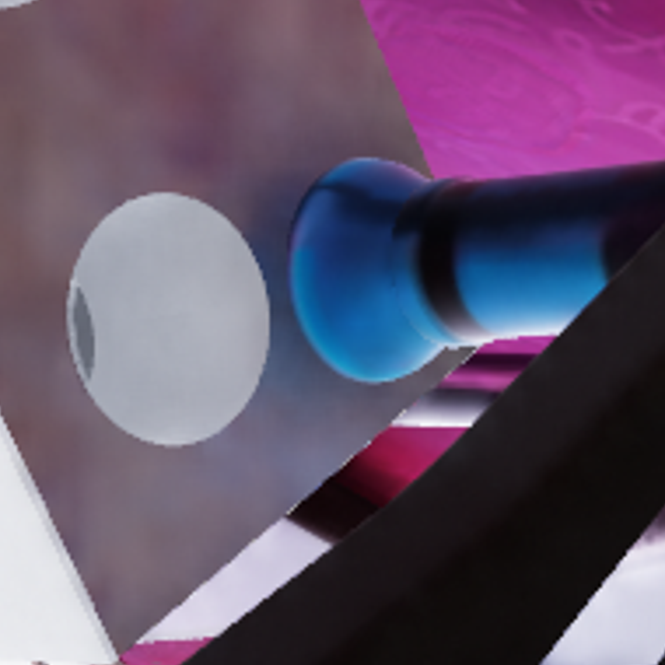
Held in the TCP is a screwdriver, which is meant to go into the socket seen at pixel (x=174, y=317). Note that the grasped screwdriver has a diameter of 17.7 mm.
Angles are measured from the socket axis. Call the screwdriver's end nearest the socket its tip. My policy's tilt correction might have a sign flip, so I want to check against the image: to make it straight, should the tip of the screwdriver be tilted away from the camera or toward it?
The tip should be tilted toward the camera.
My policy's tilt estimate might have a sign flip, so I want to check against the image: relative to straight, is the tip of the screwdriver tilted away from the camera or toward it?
The tip is tilted away from the camera.
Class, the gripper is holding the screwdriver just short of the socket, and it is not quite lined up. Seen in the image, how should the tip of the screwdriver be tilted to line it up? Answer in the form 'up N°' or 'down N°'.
down 3°
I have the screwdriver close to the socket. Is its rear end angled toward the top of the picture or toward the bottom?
Bottom
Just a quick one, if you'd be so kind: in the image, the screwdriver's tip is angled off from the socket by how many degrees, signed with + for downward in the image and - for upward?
-3°
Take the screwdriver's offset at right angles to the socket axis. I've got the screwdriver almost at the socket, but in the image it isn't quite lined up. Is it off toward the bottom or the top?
top
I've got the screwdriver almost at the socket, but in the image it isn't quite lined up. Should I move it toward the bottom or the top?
bottom
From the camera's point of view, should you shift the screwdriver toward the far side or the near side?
The near side
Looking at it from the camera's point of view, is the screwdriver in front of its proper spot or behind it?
behind
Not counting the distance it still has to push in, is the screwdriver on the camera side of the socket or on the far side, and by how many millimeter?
On the far side, 15.9 mm.
